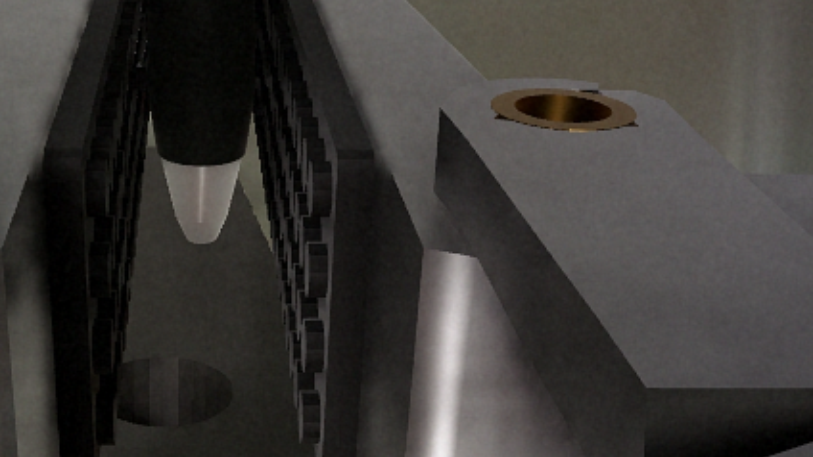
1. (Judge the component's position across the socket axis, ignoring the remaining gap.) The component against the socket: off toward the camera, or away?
away
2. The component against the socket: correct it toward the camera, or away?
toward the camera
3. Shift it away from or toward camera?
Toward
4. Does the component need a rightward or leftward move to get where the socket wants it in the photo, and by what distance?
Leftward, 4 mm
